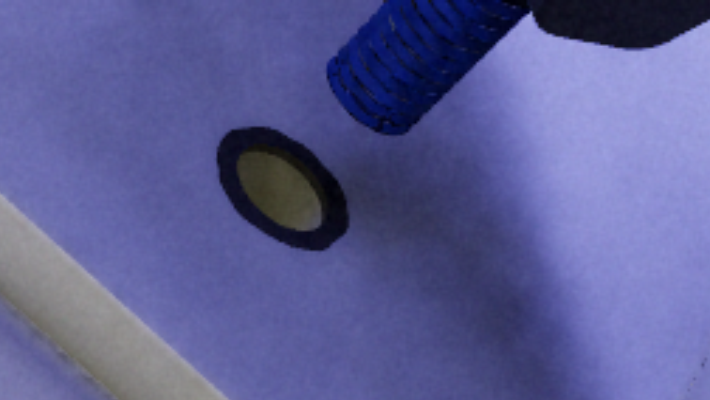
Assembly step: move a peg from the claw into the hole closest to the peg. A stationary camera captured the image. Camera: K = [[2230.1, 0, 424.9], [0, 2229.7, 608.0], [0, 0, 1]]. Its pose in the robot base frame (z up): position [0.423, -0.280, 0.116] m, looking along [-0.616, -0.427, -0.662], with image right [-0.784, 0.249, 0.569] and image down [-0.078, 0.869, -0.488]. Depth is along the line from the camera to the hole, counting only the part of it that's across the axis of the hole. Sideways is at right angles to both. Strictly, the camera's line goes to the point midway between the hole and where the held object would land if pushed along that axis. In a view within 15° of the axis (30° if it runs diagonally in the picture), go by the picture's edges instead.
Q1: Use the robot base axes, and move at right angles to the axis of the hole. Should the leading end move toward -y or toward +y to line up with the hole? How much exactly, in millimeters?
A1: 1.5 mm -y
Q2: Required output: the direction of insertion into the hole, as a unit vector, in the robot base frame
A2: [0.00, 0.00, -1.00]
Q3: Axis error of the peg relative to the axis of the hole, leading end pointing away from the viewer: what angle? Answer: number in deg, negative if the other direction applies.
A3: -1.9
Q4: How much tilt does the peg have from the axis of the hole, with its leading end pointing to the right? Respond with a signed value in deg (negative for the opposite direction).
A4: -3.3
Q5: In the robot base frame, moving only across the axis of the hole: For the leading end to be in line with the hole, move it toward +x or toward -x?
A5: -x
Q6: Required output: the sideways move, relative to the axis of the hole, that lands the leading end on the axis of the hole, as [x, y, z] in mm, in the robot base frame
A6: [-0.8, -1.5, 0.0]
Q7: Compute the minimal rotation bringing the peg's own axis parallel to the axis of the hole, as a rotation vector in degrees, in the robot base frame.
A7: [1, 4, 0]
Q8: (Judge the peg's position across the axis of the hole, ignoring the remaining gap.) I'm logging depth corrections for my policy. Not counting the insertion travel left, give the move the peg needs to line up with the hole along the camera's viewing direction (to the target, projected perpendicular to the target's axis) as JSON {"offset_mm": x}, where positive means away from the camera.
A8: {"offset_mm": 1.6}
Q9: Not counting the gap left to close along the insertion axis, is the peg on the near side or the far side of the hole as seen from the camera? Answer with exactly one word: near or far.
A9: near
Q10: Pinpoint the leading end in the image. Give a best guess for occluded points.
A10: (368,95)
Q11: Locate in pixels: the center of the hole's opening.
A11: (283,187)
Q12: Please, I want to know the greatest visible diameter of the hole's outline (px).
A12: 108
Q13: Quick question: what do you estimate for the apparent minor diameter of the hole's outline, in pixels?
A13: 63
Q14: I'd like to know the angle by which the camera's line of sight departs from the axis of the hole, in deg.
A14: 53.5
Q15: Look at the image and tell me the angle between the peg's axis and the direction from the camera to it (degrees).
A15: 58.7
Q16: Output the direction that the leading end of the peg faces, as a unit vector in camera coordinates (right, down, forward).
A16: [-0.62, 0.47, 0.63]
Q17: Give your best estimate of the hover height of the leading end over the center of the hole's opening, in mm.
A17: 13.4
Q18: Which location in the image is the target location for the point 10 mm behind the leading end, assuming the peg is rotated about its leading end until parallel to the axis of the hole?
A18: (442,10)
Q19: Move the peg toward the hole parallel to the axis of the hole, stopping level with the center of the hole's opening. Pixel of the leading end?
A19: (279,199)
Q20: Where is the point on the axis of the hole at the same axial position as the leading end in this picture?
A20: (372,83)
